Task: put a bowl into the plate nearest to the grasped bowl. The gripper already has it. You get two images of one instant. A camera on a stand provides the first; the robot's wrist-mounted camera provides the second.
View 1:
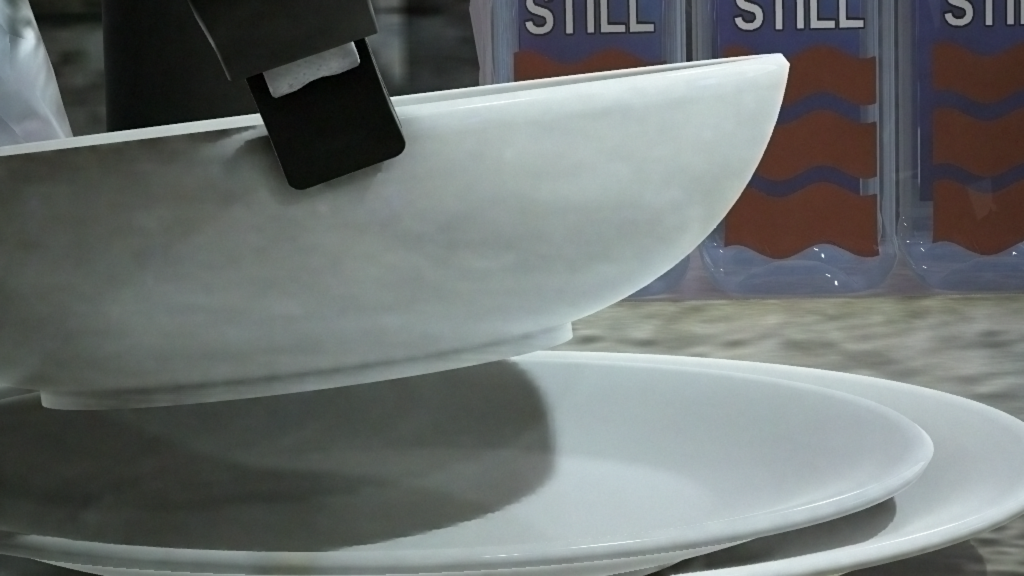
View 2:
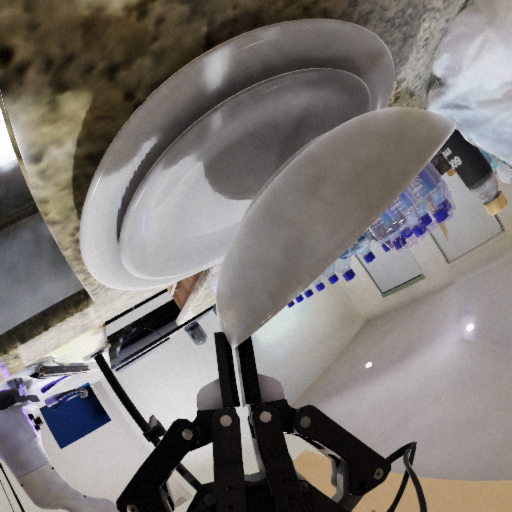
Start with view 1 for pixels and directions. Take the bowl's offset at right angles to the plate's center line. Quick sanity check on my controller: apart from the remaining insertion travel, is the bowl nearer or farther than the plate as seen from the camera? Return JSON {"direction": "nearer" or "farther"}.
{"direction": "farther"}

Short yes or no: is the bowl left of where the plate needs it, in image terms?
Yes

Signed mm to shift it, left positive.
-16 mm

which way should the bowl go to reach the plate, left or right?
right

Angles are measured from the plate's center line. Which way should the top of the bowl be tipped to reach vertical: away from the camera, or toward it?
toward

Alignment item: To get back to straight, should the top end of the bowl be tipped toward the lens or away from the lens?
The top end should be tipped 5° toward the lens.

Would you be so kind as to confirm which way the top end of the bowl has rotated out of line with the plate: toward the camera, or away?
Away

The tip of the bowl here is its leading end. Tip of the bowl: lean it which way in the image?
Left

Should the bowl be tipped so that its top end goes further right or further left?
right

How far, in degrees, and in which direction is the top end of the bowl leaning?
6° to the left
